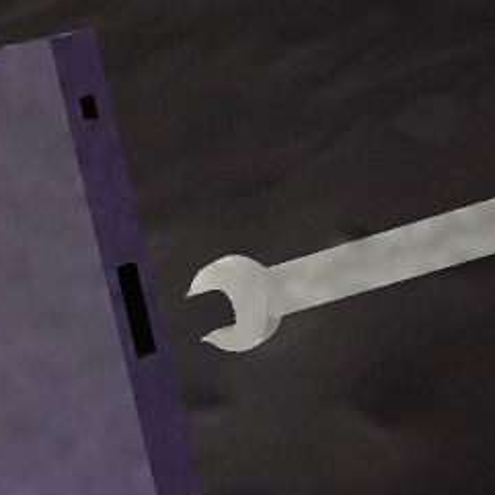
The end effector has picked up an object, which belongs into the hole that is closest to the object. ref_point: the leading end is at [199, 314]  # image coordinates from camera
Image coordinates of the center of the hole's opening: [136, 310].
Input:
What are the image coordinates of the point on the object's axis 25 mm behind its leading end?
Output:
[318, 278]
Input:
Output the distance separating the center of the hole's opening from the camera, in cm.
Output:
51.8 cm
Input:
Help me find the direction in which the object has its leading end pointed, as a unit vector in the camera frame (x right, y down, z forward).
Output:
[-0.73, 0.25, 0.64]
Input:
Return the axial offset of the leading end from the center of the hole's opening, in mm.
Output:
10.4 mm
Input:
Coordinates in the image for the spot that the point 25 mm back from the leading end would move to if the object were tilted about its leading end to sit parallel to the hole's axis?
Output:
[325, 296]
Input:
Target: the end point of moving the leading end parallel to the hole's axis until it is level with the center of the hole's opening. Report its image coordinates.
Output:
[149, 321]
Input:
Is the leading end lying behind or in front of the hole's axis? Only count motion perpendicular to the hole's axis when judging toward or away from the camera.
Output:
Behind
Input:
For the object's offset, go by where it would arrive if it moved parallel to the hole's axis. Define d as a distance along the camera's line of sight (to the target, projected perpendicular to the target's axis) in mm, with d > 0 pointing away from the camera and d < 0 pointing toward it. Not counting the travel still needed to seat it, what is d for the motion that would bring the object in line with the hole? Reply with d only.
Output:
-3.3
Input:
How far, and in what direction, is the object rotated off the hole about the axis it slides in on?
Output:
4 degrees counterclockwise
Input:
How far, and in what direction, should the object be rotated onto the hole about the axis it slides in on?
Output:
4 degrees clockwise
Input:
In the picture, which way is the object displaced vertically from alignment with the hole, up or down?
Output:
Down
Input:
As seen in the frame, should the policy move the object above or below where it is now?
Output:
Above
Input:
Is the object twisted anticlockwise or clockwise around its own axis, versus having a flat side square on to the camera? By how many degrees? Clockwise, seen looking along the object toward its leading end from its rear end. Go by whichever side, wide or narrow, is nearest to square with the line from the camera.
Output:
Anticlockwise, 7°
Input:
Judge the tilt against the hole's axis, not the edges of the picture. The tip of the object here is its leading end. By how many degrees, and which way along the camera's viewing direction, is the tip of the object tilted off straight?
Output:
2° away from the camera
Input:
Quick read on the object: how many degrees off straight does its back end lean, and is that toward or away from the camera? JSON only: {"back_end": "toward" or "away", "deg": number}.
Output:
{"back_end": "toward", "deg": 2}
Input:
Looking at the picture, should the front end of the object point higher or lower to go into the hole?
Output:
higher
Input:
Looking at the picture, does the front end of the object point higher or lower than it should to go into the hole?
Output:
lower
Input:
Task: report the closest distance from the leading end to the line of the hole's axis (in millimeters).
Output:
3.9 mm
